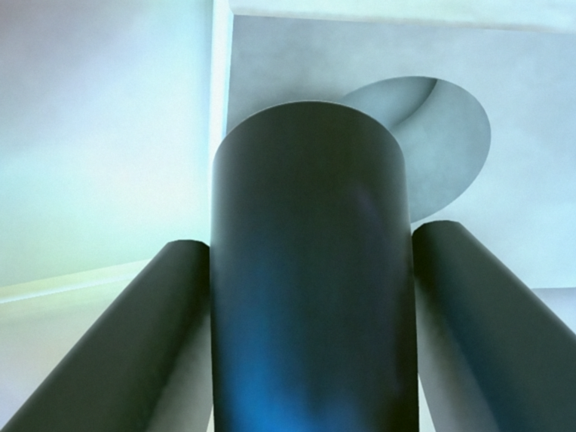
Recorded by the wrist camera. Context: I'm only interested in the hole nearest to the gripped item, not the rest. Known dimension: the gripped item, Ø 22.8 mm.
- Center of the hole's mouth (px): [391, 162]
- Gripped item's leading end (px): [308, 174]
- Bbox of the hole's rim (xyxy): [292, 76, 490, 230]
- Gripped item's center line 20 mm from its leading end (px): [312, 319]
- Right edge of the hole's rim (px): [491, 132]
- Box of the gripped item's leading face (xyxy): [212, 97, 404, 235]
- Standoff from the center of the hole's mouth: 7.2 mm
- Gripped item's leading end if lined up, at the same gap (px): [404, 199]
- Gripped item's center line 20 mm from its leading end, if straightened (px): [337, 314]
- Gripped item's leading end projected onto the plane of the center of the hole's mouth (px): [299, 136]
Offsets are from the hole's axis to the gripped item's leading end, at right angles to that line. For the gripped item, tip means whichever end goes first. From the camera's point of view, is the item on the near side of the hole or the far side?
The near side.
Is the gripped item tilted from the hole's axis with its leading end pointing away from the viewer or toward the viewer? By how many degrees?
0°
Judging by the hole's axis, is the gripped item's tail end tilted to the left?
Yes
